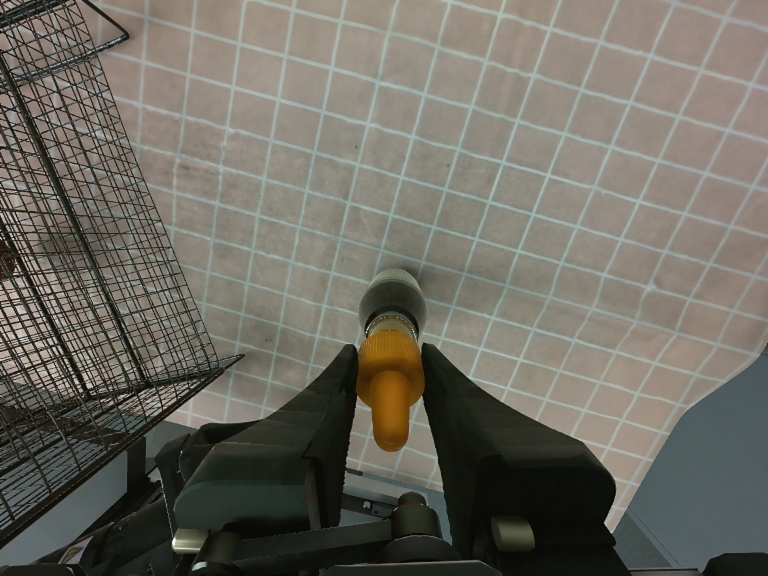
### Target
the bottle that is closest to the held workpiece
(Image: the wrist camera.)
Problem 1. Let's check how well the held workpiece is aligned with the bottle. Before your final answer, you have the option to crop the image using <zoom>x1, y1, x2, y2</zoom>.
<zoom>290, 270, 510, 490</zoom>
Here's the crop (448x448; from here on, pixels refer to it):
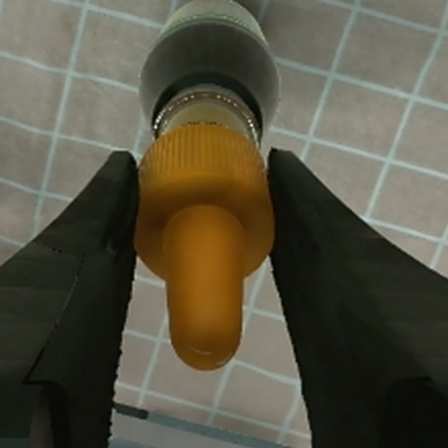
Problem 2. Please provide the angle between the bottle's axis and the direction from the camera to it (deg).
26°
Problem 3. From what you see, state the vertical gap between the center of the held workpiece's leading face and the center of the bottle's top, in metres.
0.0048 m
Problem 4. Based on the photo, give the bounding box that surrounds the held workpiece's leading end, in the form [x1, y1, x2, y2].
[137, 121, 266, 231]
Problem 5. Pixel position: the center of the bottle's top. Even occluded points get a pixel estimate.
(203, 169)
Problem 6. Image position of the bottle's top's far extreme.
(200, 215)
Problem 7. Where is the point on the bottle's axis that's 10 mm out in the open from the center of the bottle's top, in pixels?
(201, 188)
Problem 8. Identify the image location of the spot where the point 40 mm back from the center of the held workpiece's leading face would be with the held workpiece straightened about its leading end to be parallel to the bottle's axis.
(193, 296)
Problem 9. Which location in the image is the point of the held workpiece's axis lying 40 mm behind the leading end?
(208, 326)
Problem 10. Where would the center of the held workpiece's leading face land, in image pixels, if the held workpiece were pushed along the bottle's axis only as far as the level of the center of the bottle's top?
(202, 169)
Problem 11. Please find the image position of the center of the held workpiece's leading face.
(202, 178)
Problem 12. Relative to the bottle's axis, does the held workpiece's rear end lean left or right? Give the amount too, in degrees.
right, 4°
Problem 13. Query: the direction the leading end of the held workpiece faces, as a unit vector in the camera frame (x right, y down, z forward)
[0.00, -0.33, 0.94]
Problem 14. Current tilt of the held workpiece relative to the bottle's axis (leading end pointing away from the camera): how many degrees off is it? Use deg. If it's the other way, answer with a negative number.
-8
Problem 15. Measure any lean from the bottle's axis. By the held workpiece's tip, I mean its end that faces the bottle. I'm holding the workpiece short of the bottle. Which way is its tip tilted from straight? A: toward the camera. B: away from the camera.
A
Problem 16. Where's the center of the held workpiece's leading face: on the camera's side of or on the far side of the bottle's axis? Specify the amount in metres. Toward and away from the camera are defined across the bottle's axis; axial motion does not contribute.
far side, 0.0002 m
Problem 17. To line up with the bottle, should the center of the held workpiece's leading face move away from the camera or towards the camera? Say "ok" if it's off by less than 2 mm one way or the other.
ok
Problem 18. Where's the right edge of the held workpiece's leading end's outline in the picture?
(266, 181)
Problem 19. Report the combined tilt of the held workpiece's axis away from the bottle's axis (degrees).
9°
